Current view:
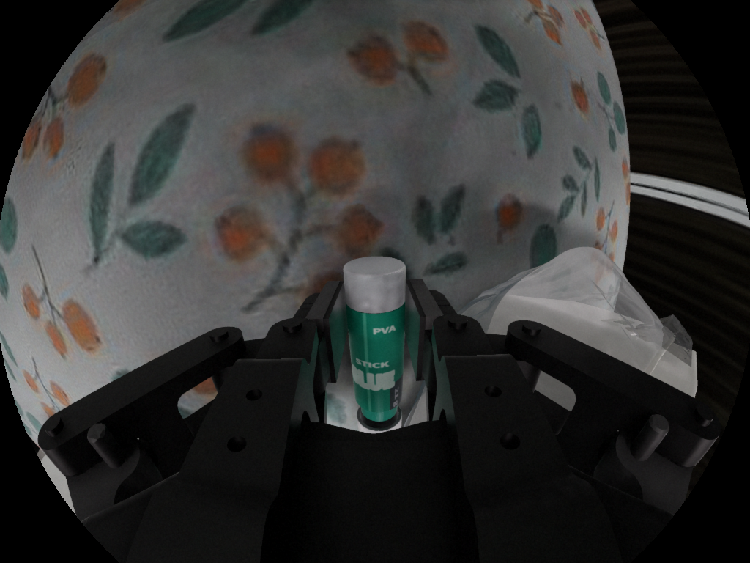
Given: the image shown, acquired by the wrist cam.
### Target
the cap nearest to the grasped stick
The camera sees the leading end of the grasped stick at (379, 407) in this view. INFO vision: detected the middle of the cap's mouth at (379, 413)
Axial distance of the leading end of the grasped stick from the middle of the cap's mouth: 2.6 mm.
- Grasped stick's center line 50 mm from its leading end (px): (376, 330)
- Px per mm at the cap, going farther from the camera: 1.4
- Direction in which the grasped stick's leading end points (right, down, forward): [0.03, 0.93, 0.37]
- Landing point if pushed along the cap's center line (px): (379, 410)
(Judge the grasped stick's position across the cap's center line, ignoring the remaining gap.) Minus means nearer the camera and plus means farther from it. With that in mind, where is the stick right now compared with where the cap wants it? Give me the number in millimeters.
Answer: +2 mm
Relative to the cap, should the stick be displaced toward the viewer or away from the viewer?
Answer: Toward the viewer
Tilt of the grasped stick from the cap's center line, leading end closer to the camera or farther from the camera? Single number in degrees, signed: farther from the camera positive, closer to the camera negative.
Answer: 0.8
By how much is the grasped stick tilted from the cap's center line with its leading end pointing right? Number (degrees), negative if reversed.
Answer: -0.4
